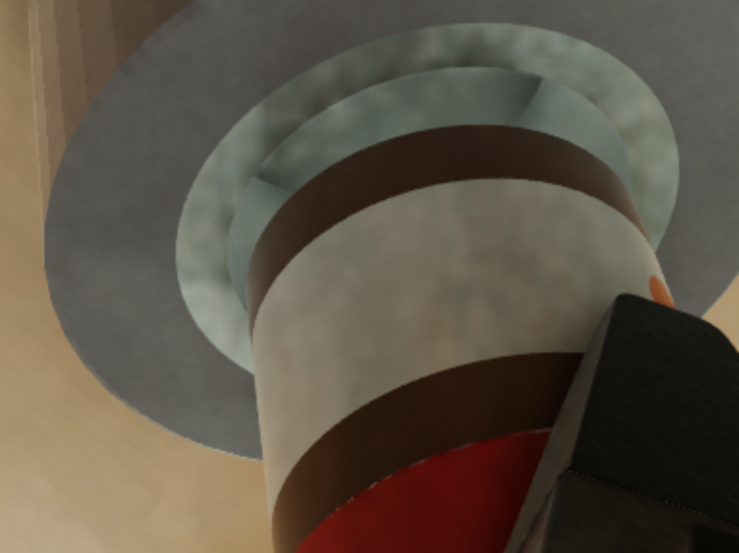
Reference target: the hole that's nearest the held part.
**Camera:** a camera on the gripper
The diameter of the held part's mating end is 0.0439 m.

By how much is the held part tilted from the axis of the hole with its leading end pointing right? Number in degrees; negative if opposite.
4
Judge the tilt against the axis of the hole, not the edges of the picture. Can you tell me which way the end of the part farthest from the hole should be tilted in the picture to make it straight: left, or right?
Right
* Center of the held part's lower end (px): (443, 263)
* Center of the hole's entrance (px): (434, 230)
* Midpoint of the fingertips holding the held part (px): (512, 469)
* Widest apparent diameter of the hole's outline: 415 px
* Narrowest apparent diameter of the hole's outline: 286 px
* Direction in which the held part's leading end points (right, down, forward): [-0.16, -0.65, 0.74]
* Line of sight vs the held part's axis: 48 degrees
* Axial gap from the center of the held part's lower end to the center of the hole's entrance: 6 mm
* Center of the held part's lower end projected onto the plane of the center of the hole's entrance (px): (431, 228)
